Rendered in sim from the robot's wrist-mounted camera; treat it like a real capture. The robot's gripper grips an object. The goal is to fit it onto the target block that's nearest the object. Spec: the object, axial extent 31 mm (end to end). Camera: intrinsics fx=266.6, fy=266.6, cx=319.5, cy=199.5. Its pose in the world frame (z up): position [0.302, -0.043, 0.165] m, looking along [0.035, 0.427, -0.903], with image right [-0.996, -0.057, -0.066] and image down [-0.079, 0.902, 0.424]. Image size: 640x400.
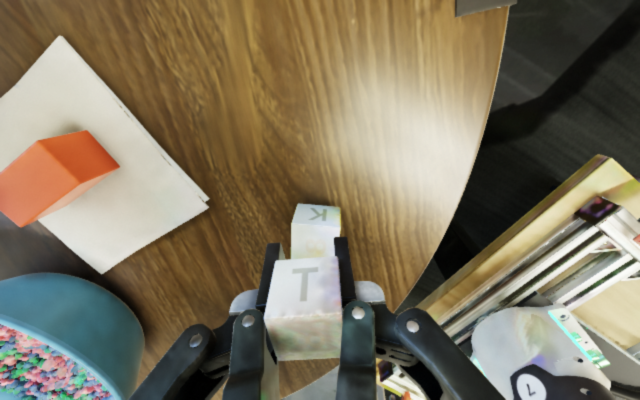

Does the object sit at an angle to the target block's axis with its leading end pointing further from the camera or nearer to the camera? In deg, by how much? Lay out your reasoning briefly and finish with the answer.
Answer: Leading end at (309, 279)
30 mm back along its center line: (306, 338)
If it were straight, that would be at (302, 332)
The difference has a component of 5.3 px further from the camera
At about 1.74 px/mm, that's 5.3 / 1.74 = 3.0 mm
Its rear end leans asin(3.0 / 30) = 6° that way, so its leading end points nearer to the camera
=> Nearer, 6°
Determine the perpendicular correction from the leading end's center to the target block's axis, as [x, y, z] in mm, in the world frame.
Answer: [0.4, 3.9, 0.0]
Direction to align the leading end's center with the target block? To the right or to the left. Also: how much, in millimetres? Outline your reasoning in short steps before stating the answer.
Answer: Leading end at (309, 279), target block at (314, 246)
Gap along the axis ≈ 33.5 mm
Pushed straight on, it lands at (315, 240)
Its miss has a component of 0.1 px to the right
Scale that way ≈ 1.64 px/mm
Offset = 0.1 / 1.64 = 0.1 mm
=> Left, 0.1 mm
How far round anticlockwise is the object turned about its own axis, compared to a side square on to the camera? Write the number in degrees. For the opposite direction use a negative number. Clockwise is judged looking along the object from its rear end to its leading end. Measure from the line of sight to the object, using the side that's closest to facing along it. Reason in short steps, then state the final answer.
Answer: Across its leading end, its midline runs from (280, 281) to (339, 277)
Square to the camera, that would run from (279, 278) to (339, 280)
So it's rolled about 9° anticlockwise
=> +9
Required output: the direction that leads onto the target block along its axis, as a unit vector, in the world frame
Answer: [0.00, 0.00, -1.00]
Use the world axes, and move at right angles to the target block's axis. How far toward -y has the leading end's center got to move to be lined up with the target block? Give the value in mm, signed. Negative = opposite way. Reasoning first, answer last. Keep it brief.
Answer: Move to the right ≈ -0.1 mm, along [-1.00, 0.07, 0.00]
Move further from the camera ≈ 3.9 mm, along [0.07, 1.00, 0.00]
y: -0.1 × 0.07 + 3.9 × 1.0 = 3.9 mm
=> -3.9
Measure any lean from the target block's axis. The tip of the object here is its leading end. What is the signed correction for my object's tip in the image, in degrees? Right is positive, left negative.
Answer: 4°
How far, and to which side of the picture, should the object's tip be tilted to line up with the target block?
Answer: 4° to the right
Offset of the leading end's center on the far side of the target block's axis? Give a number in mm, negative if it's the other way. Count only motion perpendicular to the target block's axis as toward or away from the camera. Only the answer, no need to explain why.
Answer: -3.9
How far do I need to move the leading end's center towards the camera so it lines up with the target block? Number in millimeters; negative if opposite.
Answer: -3.9
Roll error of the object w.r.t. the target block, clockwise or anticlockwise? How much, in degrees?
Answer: Anticlockwise, 9°
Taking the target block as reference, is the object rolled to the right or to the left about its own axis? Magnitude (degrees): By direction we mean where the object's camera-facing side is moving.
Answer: Left, 9°
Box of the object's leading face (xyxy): [274, 254, 341, 300]
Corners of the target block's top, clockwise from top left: (290, 223), (340, 227), (336, 267), (290, 263)
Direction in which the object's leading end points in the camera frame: [0.01, -0.52, 0.85]
